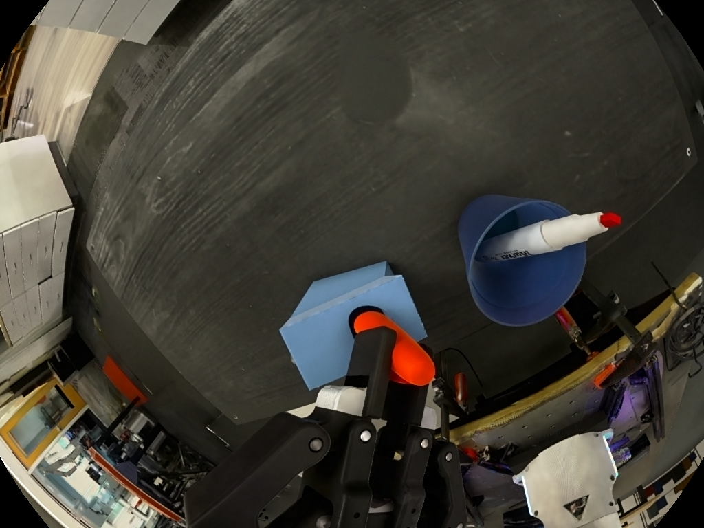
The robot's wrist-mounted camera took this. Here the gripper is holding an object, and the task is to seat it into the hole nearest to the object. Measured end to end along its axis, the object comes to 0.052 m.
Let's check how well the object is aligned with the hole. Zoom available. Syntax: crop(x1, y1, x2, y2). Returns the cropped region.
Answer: crop(340, 270, 470, 400)
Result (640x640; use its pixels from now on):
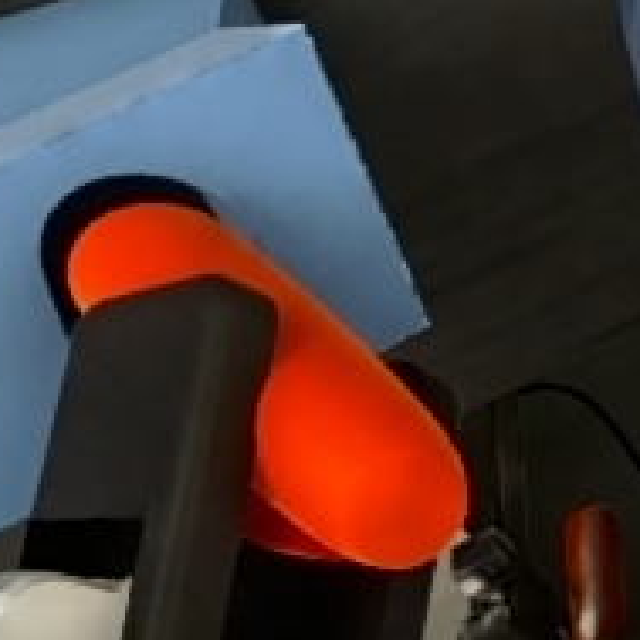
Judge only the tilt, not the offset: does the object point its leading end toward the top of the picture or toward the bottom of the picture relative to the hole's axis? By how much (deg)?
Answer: Up, 13°
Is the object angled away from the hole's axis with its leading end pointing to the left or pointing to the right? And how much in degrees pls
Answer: Left, 14°
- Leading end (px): [157, 282]
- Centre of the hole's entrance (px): [155, 277]
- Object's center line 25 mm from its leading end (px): [260, 381]
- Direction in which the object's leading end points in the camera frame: [-0.32, -0.17, 0.93]
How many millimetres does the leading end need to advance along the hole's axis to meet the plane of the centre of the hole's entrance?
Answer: Hard to tell when looking along the axis: about 0 to 6 mm. A side view would settle it.
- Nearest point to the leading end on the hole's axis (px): [161, 283]
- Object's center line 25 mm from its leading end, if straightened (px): [202, 328]
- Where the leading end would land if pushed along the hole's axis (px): [151, 276]
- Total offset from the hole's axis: 0 mm
